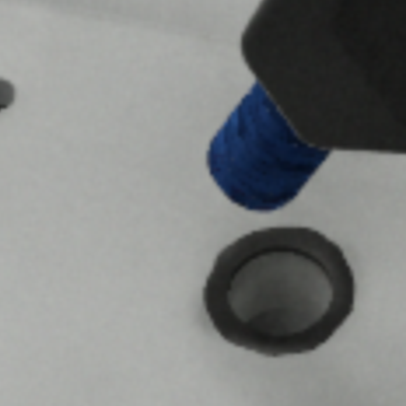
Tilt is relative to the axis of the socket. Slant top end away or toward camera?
away
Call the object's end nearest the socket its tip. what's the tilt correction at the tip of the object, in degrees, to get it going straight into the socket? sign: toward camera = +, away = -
+5°
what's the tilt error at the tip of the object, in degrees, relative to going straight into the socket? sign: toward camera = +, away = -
-5°
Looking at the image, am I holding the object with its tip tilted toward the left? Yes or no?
Yes
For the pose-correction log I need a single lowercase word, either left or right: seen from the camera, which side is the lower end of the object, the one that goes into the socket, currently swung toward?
left
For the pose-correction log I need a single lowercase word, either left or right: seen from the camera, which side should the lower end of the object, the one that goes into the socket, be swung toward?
right
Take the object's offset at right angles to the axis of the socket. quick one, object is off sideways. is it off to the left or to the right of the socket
to the left
